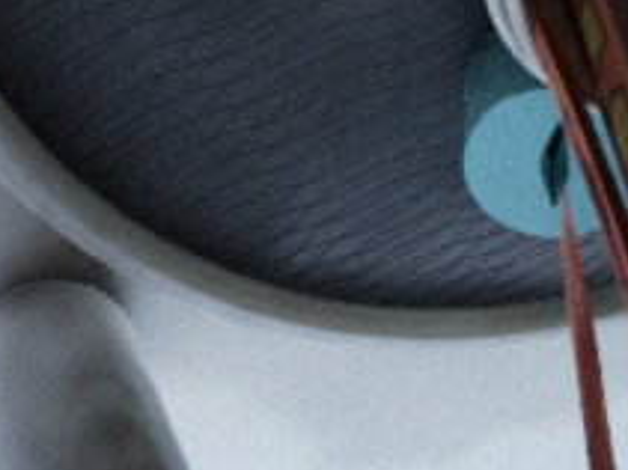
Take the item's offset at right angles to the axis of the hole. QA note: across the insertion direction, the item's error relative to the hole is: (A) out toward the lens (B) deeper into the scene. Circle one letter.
B
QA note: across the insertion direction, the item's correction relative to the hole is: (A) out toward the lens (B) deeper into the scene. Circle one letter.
A
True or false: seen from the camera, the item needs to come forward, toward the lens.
True
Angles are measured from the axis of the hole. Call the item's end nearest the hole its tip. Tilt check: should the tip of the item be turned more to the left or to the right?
right
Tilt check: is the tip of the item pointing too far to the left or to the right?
left
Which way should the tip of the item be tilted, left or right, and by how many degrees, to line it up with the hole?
Right, 3 degrees
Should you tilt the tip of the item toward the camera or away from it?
toward
